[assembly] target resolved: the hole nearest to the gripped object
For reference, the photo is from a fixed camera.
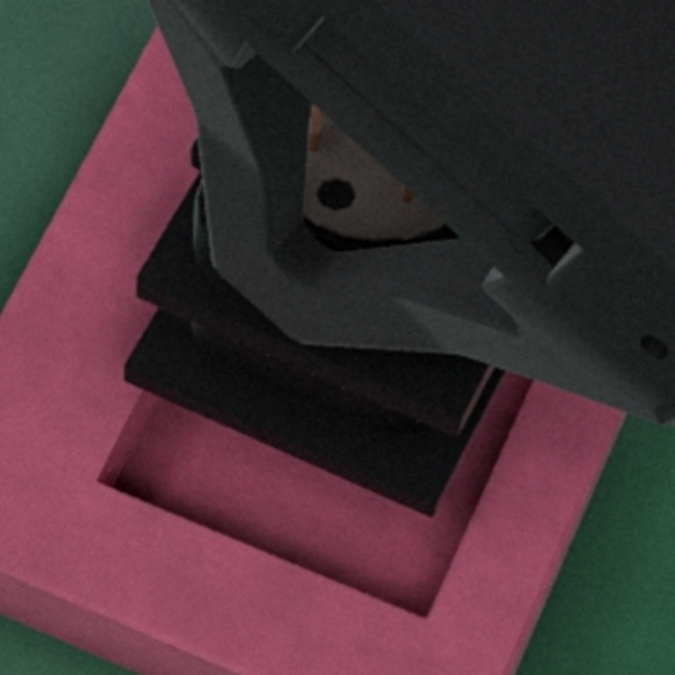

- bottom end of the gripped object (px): (352, 310)
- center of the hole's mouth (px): (334, 391)
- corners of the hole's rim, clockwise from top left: (249, 180), (568, 302), (426, 619), (95, 481)
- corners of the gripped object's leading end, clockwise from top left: (278, 118), (576, 240), (432, 520), (121, 382)
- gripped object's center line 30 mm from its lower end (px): (373, 170)
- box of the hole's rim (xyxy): [95, 180, 568, 619]
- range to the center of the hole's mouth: 33.1 cm
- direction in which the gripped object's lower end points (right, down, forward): [0.02, 0.49, 0.87]
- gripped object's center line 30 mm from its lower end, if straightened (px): (365, 186)
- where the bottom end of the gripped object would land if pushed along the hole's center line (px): (351, 320)
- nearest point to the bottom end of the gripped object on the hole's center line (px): (335, 381)
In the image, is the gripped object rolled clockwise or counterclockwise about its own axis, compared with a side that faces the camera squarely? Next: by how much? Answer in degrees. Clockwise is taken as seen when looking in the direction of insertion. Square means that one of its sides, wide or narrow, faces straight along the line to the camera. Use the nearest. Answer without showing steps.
clockwise, 18°
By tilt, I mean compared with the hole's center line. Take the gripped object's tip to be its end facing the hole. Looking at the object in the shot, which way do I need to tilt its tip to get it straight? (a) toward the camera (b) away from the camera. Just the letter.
b
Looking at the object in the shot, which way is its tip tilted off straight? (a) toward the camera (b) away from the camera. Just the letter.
a
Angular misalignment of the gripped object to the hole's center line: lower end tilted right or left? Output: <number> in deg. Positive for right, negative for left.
-1
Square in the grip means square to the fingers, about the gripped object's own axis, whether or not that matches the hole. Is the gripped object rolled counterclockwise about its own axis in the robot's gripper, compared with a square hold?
yes
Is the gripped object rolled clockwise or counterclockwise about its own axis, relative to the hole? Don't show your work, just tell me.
clockwise
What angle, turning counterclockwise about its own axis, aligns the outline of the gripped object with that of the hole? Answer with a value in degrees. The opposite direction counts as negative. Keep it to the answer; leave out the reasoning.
2
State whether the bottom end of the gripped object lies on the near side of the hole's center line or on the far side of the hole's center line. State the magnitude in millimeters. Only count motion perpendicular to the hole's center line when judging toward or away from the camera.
far side, 9.9 mm
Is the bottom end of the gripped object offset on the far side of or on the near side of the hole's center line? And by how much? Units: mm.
far side, 9.9 mm
